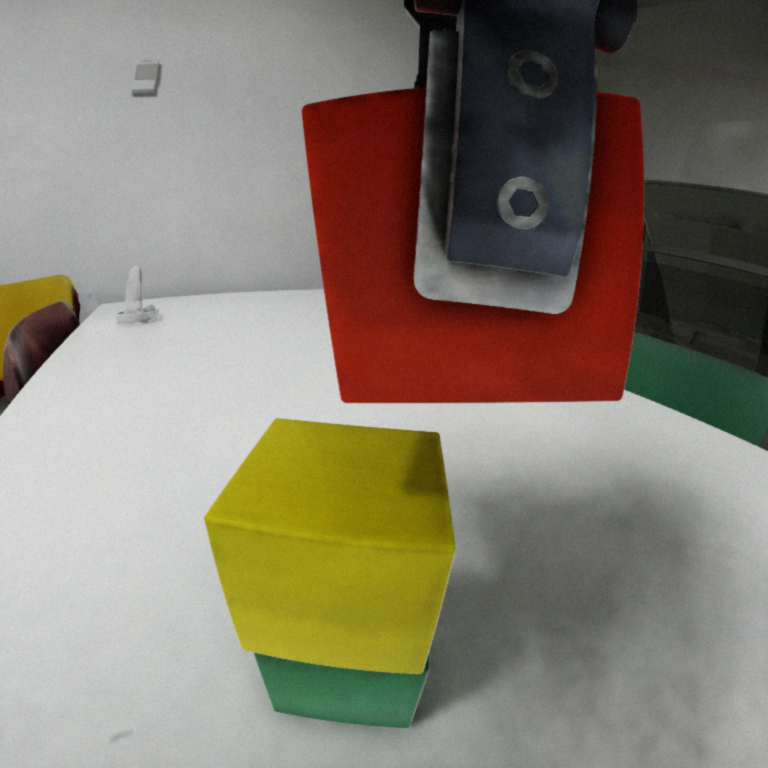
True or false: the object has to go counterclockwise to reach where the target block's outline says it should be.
True.
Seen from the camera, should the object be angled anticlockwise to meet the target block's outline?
Yes
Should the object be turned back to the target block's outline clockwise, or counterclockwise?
counterclockwise
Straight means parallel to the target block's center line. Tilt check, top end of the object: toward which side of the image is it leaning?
Left
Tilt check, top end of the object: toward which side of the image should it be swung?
Right
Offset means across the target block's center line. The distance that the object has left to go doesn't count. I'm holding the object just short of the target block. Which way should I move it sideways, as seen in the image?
Left.
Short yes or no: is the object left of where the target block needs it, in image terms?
No
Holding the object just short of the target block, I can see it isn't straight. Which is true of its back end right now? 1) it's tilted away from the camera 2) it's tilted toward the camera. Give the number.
2
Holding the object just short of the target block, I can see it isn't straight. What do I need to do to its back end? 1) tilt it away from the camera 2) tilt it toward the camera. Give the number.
1
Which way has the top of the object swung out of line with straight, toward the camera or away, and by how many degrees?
Toward the camera, 8°
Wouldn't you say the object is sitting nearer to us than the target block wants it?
No
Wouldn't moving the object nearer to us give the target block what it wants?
Yes
